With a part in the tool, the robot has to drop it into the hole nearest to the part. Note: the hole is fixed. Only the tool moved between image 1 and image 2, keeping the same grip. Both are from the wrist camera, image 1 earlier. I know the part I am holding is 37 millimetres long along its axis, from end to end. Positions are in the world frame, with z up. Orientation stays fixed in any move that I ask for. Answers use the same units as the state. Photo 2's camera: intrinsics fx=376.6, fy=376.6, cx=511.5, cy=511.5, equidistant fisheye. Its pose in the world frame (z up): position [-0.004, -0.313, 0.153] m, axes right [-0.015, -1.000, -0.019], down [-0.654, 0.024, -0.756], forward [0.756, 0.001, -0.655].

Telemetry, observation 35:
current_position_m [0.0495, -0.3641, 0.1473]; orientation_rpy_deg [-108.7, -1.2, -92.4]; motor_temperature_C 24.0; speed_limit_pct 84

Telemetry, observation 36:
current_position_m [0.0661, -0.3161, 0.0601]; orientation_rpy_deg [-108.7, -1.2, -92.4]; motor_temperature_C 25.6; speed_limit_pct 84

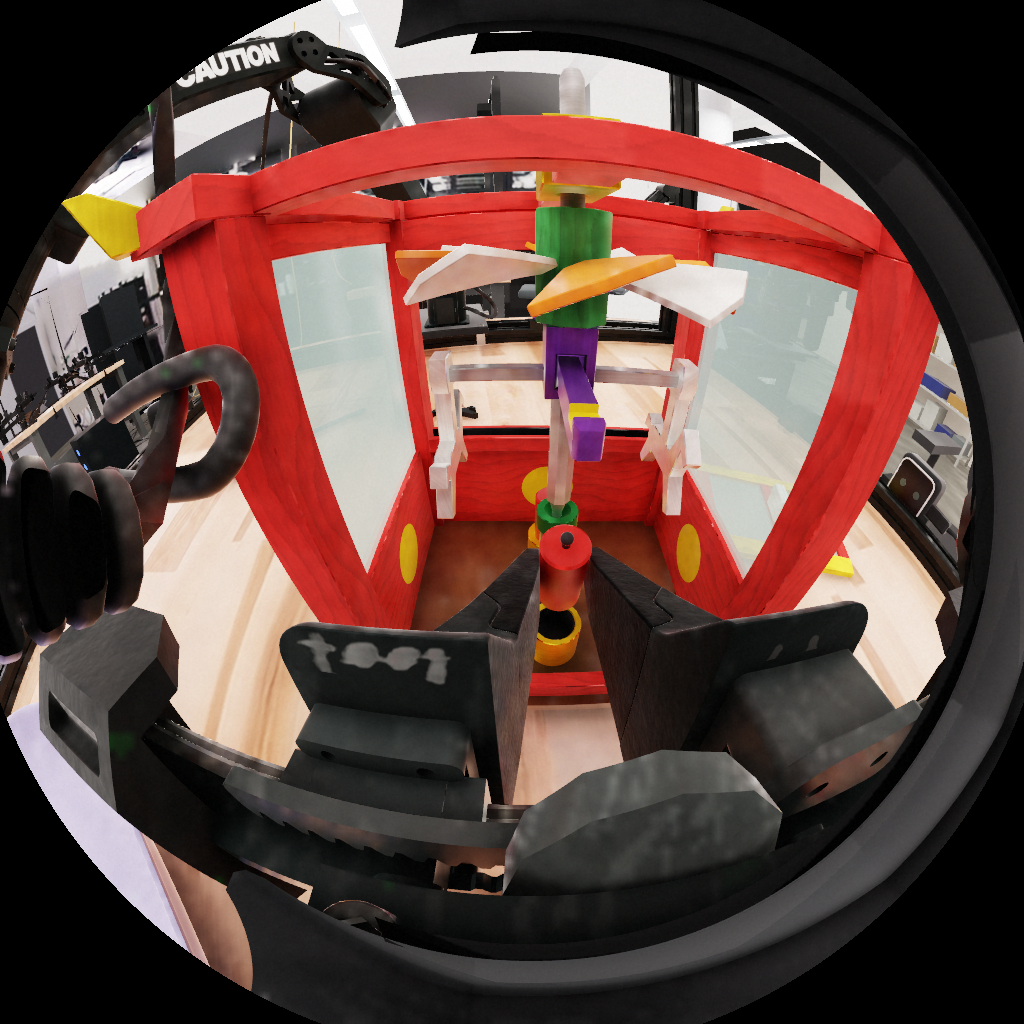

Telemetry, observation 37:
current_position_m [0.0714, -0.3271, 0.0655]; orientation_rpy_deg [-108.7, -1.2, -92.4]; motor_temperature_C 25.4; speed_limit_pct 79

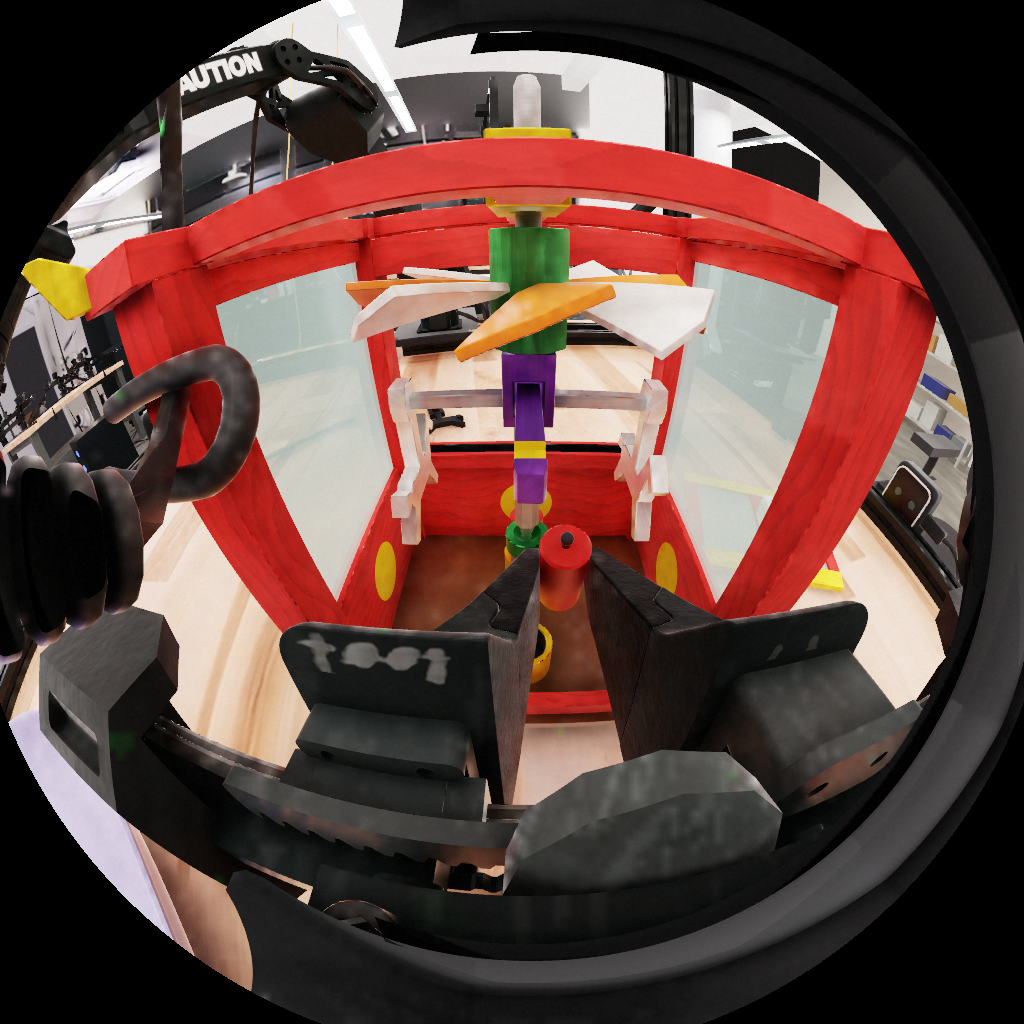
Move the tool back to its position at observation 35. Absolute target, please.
[0.0495, -0.3641, 0.1473]
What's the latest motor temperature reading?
25.4 C
